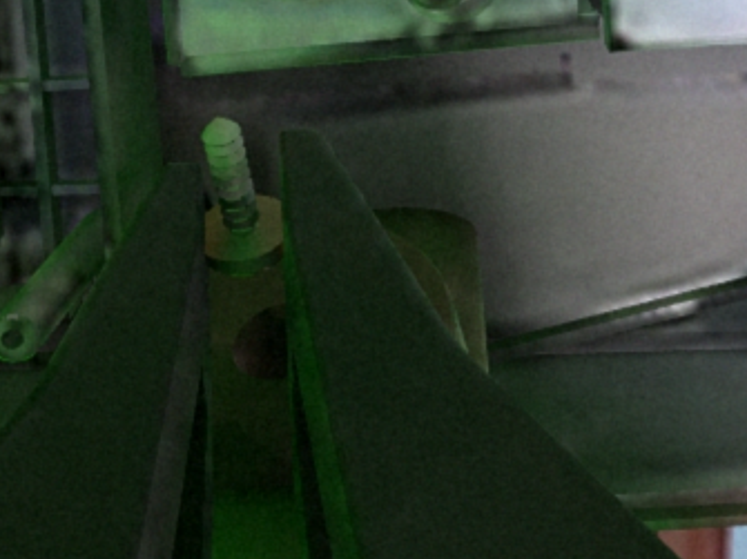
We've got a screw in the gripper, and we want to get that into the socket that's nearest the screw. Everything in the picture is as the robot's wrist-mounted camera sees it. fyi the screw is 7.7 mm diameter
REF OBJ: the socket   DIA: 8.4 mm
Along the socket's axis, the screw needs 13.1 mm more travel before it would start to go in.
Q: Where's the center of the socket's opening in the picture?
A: (280, 340)
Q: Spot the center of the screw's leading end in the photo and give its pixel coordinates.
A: (249, 253)
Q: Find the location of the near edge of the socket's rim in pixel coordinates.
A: (292, 375)
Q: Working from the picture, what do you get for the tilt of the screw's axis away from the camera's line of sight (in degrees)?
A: 51°
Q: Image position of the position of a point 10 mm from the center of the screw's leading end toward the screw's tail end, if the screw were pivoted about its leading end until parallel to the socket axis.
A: (213, 154)
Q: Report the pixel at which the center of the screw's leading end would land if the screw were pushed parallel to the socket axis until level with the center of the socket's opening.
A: (292, 373)
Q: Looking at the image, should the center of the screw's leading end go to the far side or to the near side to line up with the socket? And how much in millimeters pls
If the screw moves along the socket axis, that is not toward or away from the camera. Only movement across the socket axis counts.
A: Far side, 4.0 mm
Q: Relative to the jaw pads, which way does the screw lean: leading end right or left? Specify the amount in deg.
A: Right, 9°
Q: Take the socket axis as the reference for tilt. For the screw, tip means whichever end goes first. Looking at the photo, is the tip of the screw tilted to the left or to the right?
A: To the left.
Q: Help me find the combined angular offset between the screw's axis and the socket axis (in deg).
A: 5°
